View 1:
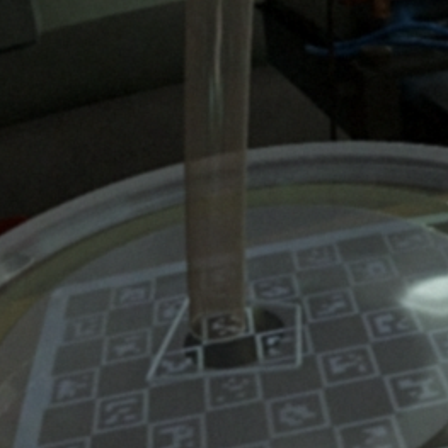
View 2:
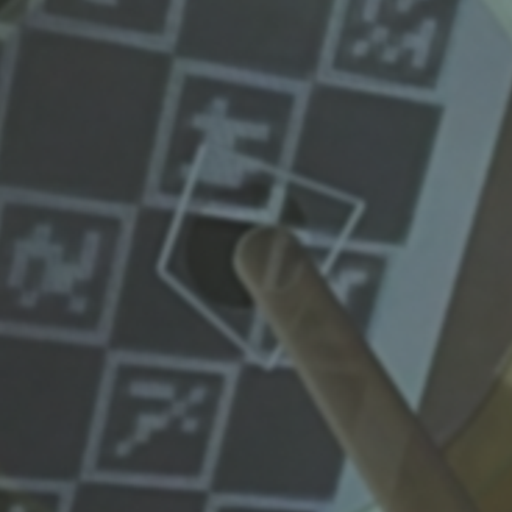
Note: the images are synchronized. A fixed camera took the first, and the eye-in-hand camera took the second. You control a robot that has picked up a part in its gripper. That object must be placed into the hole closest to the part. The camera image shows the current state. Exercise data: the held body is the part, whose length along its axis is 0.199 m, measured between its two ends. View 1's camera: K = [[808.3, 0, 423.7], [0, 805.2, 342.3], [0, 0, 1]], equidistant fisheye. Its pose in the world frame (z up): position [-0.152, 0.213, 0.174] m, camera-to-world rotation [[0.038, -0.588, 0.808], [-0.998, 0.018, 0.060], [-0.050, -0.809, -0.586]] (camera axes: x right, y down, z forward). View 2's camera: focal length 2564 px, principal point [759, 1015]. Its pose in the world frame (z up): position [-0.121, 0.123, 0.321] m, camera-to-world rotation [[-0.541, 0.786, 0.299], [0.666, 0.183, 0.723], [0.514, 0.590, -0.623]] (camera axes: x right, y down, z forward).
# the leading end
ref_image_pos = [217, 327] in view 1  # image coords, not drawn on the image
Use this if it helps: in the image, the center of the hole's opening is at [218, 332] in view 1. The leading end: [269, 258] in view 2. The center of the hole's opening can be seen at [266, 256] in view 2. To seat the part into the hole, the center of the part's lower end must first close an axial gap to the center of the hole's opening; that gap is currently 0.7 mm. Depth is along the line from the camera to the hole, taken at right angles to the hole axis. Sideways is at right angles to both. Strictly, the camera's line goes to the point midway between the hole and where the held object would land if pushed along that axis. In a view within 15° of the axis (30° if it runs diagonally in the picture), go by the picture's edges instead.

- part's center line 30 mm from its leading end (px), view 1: [218, 43]
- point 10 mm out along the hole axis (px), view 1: [199, 249]
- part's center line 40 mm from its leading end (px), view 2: [399, 463]
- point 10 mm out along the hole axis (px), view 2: [314, 306]
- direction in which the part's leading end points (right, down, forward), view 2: [-0.37, -0.58, 0.72]
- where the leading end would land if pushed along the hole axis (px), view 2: [266, 255]
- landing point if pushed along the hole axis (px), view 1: [218, 332]
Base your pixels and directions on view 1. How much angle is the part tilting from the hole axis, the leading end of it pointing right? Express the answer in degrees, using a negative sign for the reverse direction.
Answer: -10
